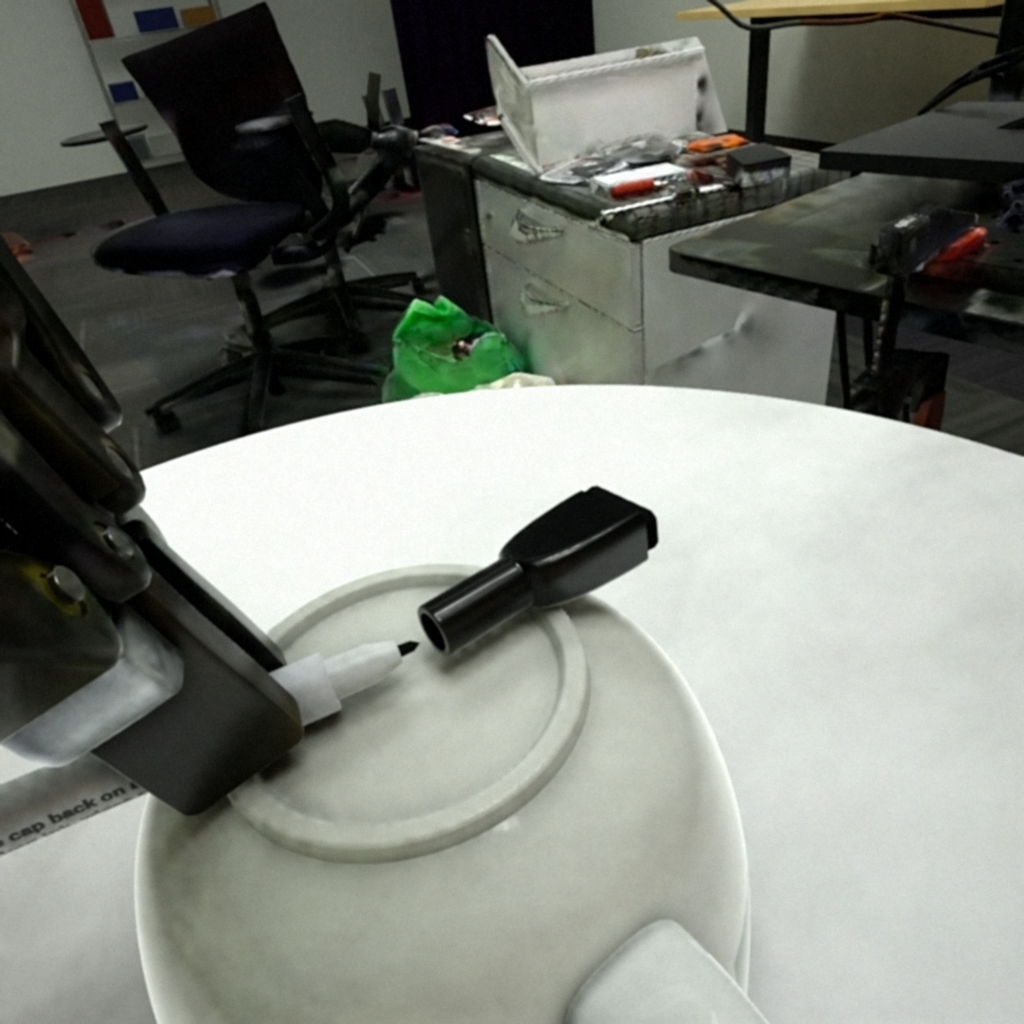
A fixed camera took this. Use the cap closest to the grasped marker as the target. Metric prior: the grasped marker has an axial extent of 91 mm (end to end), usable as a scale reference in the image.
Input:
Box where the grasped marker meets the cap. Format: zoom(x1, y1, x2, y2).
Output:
zoom(290, 570, 500, 780)
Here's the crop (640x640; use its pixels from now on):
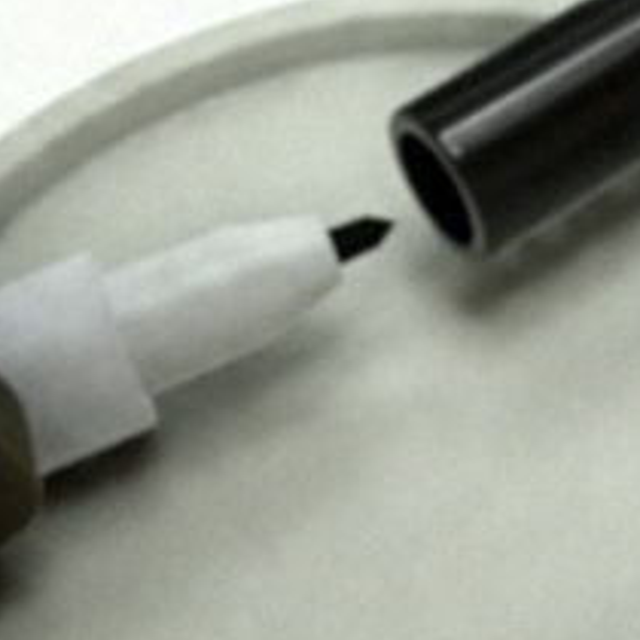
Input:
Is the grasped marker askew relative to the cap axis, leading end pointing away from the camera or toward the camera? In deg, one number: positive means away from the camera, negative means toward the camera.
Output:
-12
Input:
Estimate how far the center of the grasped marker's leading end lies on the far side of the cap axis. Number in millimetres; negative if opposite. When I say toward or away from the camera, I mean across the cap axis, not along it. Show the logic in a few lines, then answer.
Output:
Leading end at (397, 220), cap at (436, 189)
Gap along the axis ≈ 2.8 mm
Pushed straight in, it lands at (438, 195)
Its miss has a component of 1.1 px away from the camera
Scale that way ≈ 5.35 px/mm
Offset = 1.1 / 5.35 = 0.2 mm
Answer: +0.2
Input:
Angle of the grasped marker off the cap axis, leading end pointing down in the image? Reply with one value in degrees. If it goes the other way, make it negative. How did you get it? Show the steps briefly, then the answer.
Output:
Leading end at (397, 220)
10 mm back along its center line: (228, 292)
If it were straight, that would be at (243, 314)
The difference has a component of 27.4 px up in the image
At about 18.42 px/mm, that's 27.4 / 18.42 = 1.5 mm
Its back end leans asin(1.5 / 10) = 9° that way, so its leading end points down in the image
Answer: +9
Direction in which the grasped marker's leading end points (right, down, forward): [0.90, -0.35, 0.25]
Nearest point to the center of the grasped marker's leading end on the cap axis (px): (395, 214)
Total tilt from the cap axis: 14 degrees
